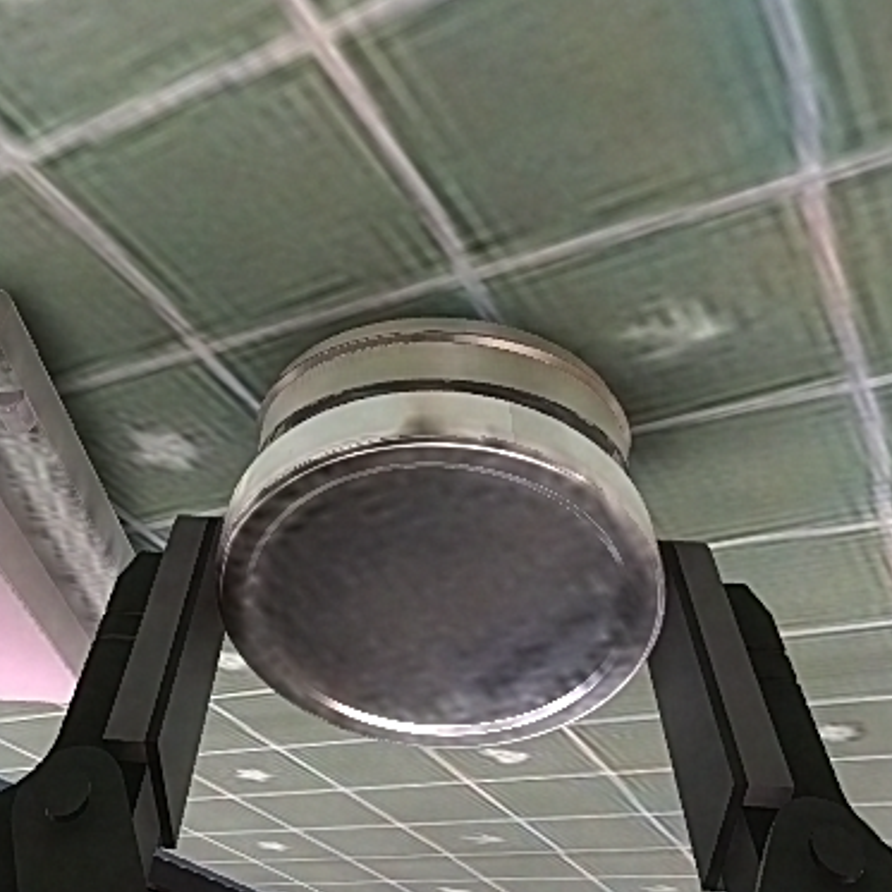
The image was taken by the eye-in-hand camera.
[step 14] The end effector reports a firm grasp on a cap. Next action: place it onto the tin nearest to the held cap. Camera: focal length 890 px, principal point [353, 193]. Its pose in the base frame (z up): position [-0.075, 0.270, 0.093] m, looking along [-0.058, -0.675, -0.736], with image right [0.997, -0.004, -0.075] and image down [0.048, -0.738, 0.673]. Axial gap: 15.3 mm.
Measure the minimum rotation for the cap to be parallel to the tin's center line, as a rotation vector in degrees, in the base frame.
[16, 0, 0]

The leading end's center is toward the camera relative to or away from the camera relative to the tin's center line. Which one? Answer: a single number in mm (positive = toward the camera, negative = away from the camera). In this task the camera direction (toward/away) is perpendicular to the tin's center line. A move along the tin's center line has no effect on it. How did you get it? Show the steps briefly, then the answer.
Leading end at [434, 561], tin at [439, 489]
Gap along the axis ≈ 15.3 mm
Pushed straight on, it lands at [435, 472]
Its miss has a component of 16.5 px toward the camera
Scale that way ≈ 3.06 px/mm
Offset = 16.5 / 3.06 = 5.4 mm
Answer: +5.4

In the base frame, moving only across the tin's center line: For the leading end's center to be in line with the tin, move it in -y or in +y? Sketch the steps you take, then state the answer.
Move right ≈ 0.6 mm, along [1.00, 0.06, 0.00]
Move away from the camera ≈ 5.4 mm, along [0.06, -1.00, 0.00]
y: 0.6 × 0.06 + 5.4 × -1.0 = -5.4 mm
Answer: -y

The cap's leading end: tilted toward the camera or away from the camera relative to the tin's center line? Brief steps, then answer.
If it were straight, the cap would be seen about 65° from end-on
It's seen about 48° from end-on
Its tail end leans 65 - 48 = 17° toward the camera, so its leading end points away from the camera
Answer: away

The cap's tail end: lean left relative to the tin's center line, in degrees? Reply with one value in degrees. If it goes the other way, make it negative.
-1

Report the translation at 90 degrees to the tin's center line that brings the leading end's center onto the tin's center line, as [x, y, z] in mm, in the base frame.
[0.9, -5.3, 0.0]

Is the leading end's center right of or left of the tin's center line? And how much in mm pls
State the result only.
left, 0.6 mm
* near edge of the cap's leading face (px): [434, 389]
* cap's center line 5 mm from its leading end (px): [435, 587]
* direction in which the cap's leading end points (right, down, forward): [0.07, -0.44, 0.90]
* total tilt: 16°
